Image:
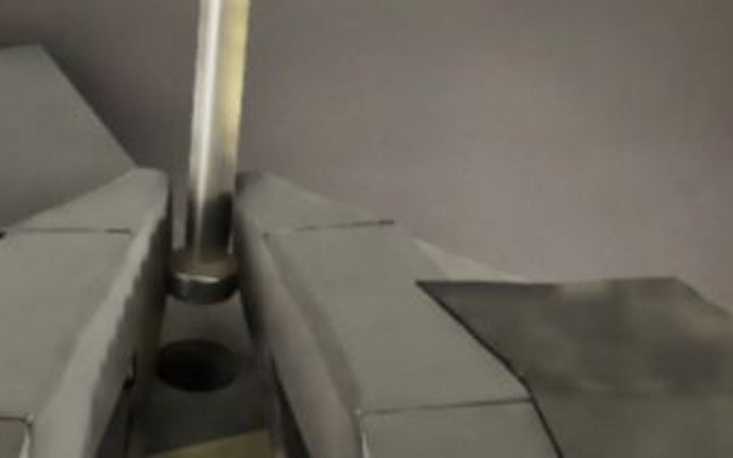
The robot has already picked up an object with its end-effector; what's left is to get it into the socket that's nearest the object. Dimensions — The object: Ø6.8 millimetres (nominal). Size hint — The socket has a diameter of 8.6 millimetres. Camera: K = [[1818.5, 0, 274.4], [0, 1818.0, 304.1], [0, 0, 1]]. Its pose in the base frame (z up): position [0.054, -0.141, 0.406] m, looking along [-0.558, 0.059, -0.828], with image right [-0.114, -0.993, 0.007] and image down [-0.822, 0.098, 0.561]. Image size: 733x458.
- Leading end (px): (200, 289)
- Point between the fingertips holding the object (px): (201, 200)
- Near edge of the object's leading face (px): (198, 307)
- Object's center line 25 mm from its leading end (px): (219, 28)
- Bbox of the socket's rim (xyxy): [151, 339, 241, 392]
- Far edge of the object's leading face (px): (201, 271)
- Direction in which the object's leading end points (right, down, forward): [-0.08, 0.87, 0.48]
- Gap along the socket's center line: 10 mm
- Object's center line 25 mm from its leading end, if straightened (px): (218, 39)
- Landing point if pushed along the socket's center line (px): (193, 381)
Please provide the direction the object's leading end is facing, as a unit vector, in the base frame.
[-0.98, 0.20, 0.09]
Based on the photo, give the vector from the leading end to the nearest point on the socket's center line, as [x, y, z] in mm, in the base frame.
[0.0, -0.2, -2.6]
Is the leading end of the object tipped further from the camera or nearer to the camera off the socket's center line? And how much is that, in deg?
Nearer, 5°
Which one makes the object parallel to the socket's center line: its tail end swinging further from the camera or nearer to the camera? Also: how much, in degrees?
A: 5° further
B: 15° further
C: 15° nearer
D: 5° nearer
D
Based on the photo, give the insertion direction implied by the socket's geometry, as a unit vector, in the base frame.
[-0.98, 0.20, 0.00]
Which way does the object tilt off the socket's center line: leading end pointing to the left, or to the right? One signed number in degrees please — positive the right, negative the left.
0
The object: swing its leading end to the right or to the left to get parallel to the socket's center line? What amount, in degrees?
0°
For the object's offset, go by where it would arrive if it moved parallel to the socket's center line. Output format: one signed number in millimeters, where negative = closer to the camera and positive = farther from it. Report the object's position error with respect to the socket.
-3
